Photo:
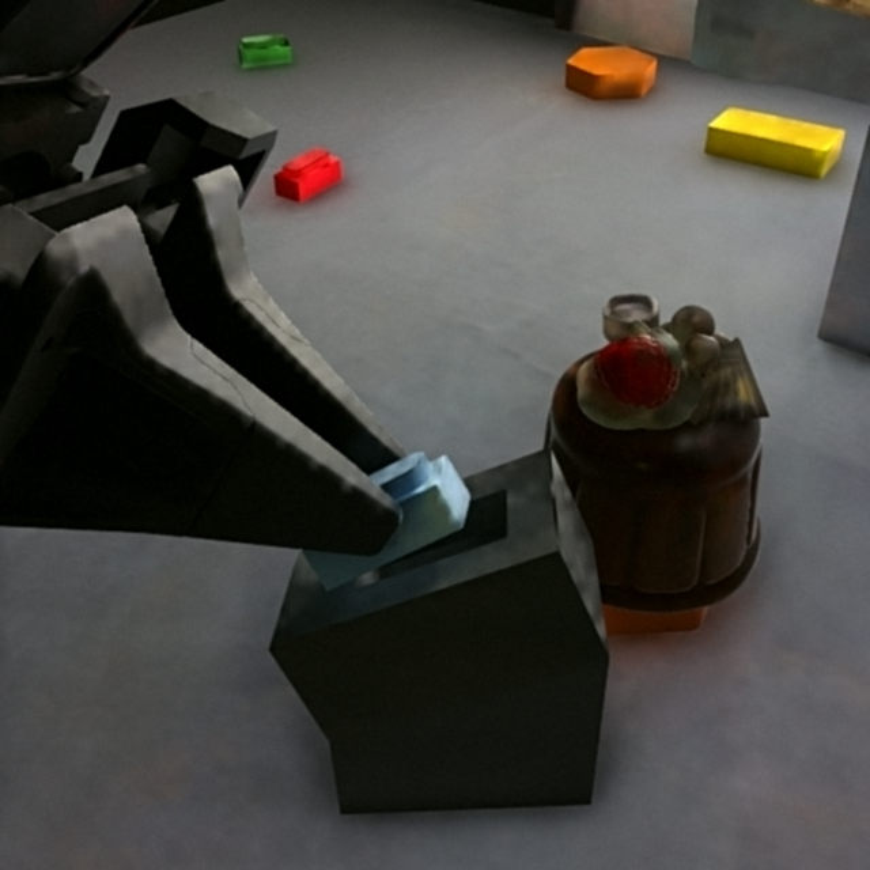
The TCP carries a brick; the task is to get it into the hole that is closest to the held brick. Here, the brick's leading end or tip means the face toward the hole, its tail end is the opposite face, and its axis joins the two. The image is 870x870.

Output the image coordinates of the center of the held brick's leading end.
[399, 542]
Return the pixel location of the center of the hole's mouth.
[431, 537]
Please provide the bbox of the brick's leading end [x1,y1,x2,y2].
[325, 494, 471, 592]
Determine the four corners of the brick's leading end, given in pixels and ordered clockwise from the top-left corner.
[343, 555], [471, 494], [463, 528], [325, 592]
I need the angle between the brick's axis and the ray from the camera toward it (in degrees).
72 degrees
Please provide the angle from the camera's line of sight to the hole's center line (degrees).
60 degrees
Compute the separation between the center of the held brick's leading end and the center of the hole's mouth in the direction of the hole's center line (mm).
5 mm
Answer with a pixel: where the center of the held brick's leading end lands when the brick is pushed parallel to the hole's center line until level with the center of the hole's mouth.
[409, 560]
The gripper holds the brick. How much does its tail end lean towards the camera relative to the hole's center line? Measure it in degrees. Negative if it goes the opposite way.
-11
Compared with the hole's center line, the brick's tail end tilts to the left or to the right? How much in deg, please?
Left, 3 degrees
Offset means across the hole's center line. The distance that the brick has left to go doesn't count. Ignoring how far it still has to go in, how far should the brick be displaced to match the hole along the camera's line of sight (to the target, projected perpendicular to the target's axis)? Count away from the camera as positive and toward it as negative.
+4 mm
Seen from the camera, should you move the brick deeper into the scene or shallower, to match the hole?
Deeper
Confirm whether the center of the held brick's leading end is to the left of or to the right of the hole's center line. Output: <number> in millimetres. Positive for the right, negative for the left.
-6
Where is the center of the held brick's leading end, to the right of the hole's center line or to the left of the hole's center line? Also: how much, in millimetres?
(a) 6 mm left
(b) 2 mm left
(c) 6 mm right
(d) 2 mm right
a
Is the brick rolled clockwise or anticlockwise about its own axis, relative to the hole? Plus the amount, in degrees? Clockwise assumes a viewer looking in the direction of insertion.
0 degrees
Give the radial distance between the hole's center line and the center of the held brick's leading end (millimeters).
7 mm
